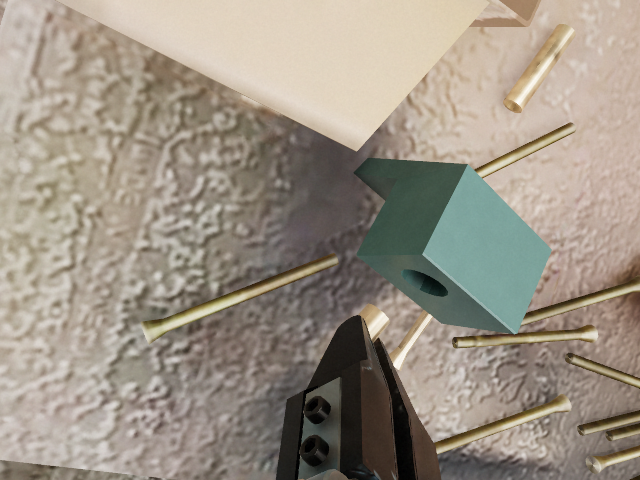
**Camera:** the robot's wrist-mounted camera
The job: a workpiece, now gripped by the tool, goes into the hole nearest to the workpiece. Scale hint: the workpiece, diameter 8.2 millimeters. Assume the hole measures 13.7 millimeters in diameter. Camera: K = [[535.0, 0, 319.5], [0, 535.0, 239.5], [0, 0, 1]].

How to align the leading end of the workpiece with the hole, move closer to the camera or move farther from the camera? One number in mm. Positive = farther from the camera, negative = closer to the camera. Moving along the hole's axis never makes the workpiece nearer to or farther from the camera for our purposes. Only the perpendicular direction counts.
-9

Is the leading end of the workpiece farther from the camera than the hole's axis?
Yes

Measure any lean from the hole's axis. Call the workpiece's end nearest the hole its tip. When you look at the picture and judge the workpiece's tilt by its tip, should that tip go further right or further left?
The tip should go further left.

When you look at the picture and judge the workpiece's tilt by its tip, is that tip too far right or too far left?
The tip is too far right.
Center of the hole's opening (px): (424, 283)
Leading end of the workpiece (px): (378, 313)
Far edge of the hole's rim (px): (420, 290)
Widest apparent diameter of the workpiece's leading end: 30 px
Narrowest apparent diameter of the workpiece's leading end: 8 px
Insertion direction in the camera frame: [0.48, -0.82, 0.31]
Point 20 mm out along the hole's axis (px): (392, 347)
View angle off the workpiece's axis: 74 deg
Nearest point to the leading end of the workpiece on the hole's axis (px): (406, 318)
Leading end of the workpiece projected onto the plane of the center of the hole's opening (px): (395, 280)
